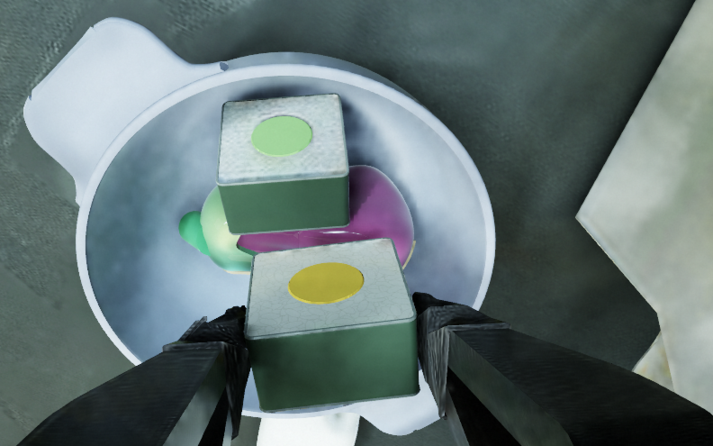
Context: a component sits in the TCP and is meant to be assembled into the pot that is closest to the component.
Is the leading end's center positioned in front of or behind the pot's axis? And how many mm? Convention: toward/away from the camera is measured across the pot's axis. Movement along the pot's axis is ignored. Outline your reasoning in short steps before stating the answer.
Leading end at [326, 279], pot at [289, 273]
Gap along the axis ≈ 5.1 mm
Pushed straight in, it lands at [325, 268]
Its miss has a component of 3.4 px toward the viewer
Scale that way ≈ 2.96 px/mm
Offset = 3.4 / 2.96 = 1.1 mm
Answer: 1.1 mm in front

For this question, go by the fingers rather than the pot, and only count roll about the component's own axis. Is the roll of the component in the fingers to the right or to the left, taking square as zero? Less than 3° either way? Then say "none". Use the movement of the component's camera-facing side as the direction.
Left

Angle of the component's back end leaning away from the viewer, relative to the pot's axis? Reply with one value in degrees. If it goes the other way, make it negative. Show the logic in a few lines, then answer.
Leading end at [326, 279]
30 mm back along its center line: [333, 346]
If it were straight, that would be at [332, 351]
The difference has a component of 5.3 px toward the viewer
At about 3.3 px/mm, that's 5.3 / 3.3 = 1.6 mm
Its back end leans asin(1.6 / 30) = 3° that way, so its leading end points away from the viewer
Answer: -3

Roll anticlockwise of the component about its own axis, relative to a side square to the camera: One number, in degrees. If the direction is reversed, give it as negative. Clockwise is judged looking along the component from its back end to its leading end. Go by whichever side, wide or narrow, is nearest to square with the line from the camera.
1
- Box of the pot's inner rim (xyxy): [87, 76, 485, 412]
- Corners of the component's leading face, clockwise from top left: [252, 252], [391, 236], [396, 303], [265, 319]
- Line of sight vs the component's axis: 31°
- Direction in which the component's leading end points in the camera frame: [-0.04, -0.49, 0.87]
